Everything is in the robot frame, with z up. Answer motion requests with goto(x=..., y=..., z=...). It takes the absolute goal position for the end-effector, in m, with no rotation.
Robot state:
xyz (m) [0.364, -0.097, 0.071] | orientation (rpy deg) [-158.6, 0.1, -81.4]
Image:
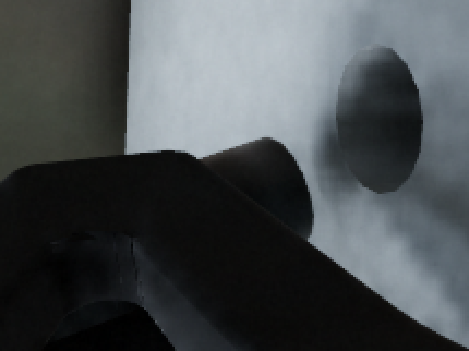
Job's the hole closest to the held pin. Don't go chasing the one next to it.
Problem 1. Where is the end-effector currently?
[0.364, -0.097, 0.071]
